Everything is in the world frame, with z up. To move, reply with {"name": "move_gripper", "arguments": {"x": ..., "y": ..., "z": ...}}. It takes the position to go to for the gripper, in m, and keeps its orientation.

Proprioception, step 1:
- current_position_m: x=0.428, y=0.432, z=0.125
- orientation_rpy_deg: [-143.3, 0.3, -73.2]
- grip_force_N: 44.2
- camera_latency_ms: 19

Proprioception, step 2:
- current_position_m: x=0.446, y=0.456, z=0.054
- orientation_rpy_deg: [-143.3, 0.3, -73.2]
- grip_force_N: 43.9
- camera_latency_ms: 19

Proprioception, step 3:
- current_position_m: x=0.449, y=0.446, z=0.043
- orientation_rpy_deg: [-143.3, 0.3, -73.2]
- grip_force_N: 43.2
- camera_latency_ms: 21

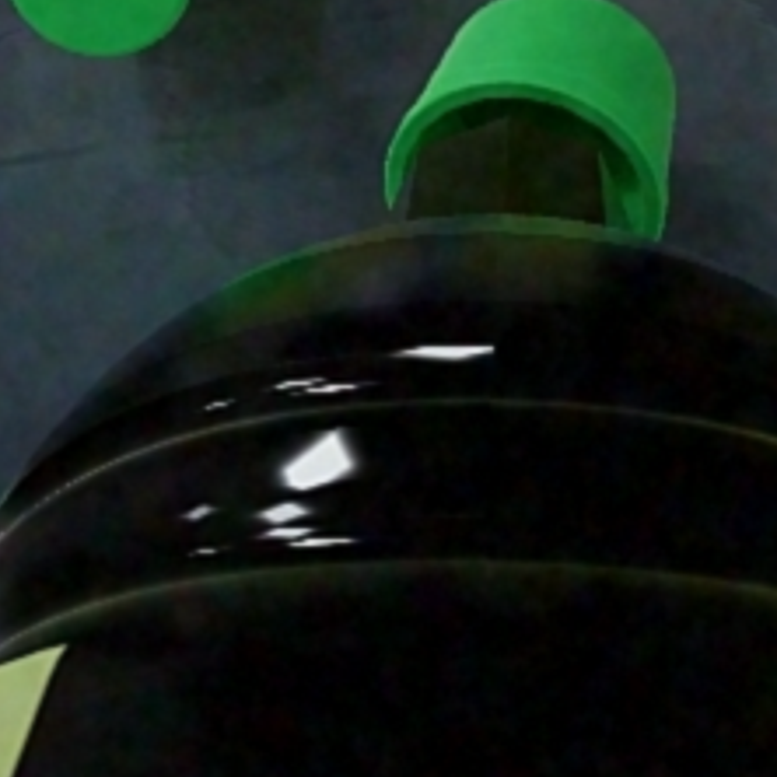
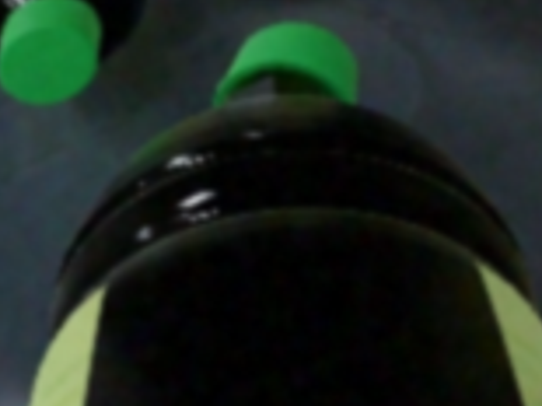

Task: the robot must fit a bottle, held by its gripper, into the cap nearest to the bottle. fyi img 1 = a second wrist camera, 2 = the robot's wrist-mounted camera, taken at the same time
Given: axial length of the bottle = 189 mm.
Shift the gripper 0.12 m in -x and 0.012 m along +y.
{"name": "move_gripper", "arguments": {"x": 0.329, "y": 0.458, "z": 0.043}}

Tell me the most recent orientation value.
[-143.3, 0.3, -73.2]
